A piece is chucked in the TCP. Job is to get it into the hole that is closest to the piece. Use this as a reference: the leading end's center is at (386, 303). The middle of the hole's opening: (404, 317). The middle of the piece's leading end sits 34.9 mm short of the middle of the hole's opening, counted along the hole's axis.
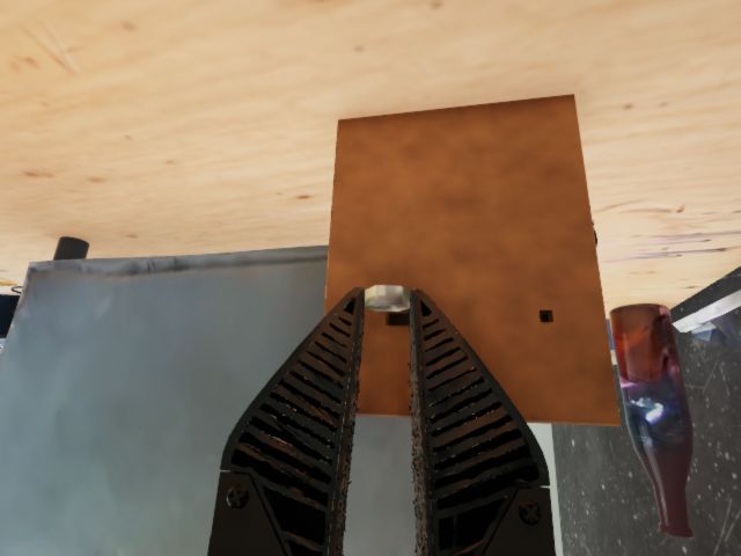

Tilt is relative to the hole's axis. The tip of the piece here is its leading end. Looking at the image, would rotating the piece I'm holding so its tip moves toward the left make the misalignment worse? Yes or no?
Yes
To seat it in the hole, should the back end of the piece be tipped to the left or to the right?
left
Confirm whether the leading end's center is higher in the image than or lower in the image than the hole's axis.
lower
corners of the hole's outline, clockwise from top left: (386, 309), (422, 309), (422, 325), (385, 325)
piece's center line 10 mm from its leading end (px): (387, 295)
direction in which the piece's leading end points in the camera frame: [0.02, 0.28, 0.96]
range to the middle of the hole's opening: 15.8 cm
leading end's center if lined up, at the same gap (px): (389, 292)
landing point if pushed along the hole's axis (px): (402, 326)
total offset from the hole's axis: 3.6 mm
